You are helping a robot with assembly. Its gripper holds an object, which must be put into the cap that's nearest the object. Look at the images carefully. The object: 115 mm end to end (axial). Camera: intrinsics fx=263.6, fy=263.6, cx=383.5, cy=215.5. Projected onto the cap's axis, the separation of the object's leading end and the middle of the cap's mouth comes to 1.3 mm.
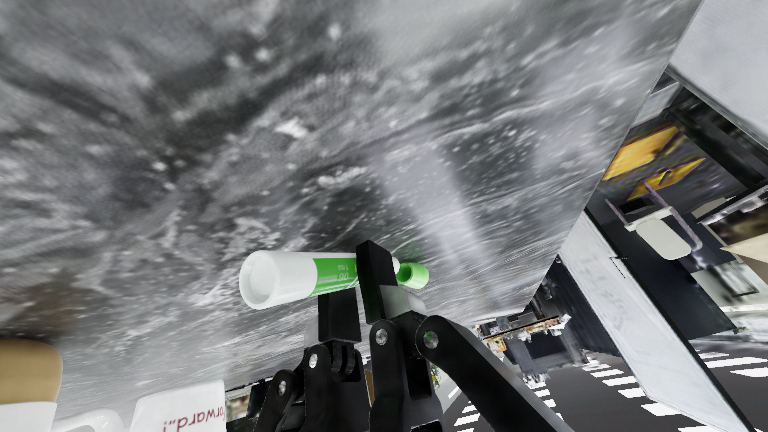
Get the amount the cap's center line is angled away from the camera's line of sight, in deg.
29.9

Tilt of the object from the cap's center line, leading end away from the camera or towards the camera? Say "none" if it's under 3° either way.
away

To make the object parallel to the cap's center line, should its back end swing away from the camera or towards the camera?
away

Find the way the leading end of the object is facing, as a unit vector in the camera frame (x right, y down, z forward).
[0.43, 0.13, 0.89]

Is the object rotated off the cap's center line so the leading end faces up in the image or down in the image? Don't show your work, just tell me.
up

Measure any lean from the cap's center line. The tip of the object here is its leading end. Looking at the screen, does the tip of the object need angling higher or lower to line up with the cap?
Lower

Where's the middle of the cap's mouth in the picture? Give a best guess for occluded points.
(403, 272)

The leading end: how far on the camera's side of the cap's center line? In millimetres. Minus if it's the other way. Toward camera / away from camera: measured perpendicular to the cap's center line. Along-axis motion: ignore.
-4.1

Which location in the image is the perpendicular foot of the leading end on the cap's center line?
(402, 272)

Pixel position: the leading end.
(398, 266)

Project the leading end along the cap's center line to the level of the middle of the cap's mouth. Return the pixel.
(399, 266)
